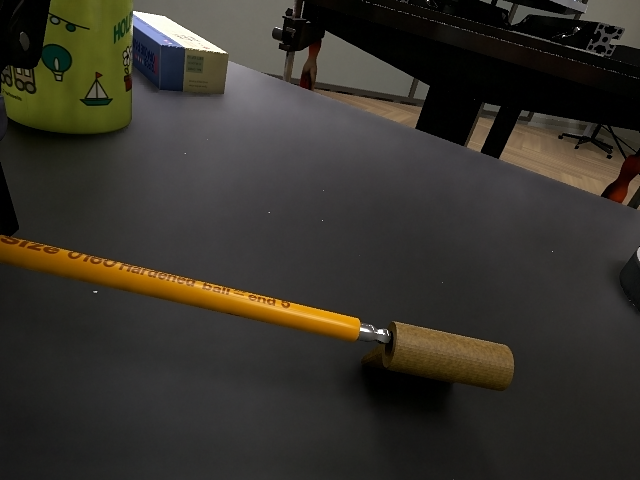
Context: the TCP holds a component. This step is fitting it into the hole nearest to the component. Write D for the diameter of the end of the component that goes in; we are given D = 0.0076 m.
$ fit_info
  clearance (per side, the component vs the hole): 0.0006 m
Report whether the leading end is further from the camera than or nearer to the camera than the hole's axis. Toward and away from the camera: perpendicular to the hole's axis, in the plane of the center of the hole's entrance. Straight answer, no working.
nearer

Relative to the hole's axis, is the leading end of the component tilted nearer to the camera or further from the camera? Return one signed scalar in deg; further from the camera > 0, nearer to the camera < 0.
+5

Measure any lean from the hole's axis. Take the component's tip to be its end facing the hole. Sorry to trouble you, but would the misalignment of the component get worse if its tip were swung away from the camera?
Yes
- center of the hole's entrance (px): [389, 344]
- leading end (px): [388, 337]
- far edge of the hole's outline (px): [385, 343]
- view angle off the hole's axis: 74 degrees
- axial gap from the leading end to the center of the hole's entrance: 1.0 mm
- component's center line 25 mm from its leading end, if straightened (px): [314, 322]
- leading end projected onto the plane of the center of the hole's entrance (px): [392, 338]
